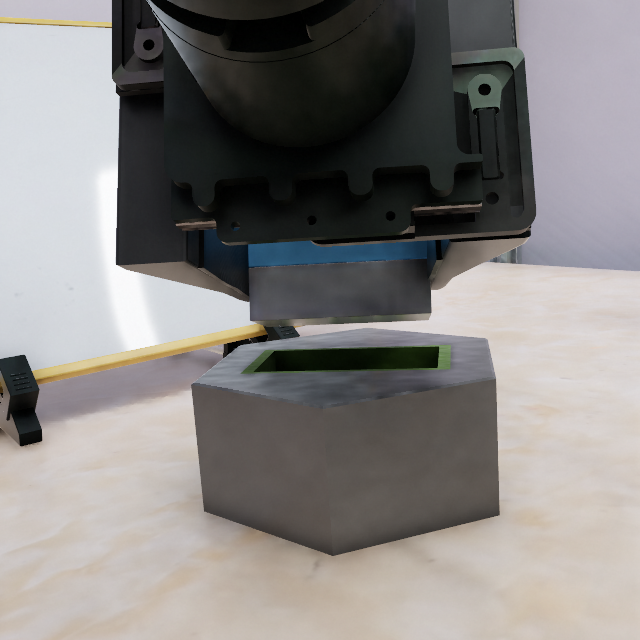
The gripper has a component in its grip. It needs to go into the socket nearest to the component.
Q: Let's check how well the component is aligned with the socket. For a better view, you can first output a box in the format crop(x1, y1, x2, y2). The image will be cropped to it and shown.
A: crop(170, 150, 480, 460)
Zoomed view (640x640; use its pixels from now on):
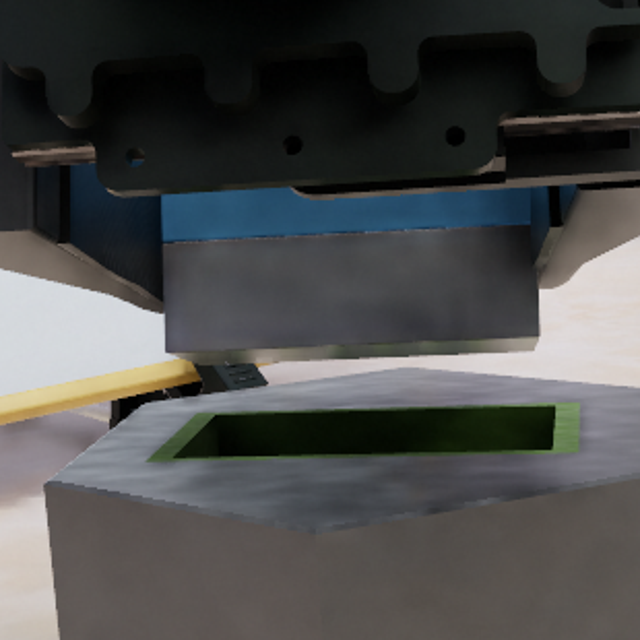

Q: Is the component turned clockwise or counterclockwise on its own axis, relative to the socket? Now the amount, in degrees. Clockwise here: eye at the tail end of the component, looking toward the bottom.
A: Counterclockwise, 4.2°

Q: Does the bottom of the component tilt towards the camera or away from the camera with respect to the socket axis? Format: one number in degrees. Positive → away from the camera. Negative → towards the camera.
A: -15.0

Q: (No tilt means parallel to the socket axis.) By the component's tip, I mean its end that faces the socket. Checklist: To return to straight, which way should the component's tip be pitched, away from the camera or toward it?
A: The tip should be pitched 15.0° away from the camera.

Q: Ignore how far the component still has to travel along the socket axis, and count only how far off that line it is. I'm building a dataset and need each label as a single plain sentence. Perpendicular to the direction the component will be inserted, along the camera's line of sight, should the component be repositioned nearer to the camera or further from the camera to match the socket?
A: It should be repositioned nearer to the camera.

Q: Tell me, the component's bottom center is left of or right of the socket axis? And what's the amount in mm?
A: Left, 1.4 mm

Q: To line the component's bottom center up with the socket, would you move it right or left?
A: Right

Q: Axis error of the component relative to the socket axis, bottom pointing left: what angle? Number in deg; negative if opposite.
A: 1.5

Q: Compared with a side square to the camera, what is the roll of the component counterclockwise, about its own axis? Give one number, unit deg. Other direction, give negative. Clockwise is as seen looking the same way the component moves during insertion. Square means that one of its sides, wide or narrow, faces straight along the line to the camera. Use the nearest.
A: -4.6

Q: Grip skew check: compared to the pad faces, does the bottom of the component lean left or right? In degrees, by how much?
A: Left, 0.5°

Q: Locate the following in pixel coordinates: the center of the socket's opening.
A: (370, 430)

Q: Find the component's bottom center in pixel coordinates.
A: (357, 352)

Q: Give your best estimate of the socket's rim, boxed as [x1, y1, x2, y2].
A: [171, 405, 556, 458]

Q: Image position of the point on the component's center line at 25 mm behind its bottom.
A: (352, 214)

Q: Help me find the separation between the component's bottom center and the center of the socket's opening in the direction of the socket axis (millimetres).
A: 13.4 mm

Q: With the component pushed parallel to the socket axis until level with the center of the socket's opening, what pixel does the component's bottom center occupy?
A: (362, 425)
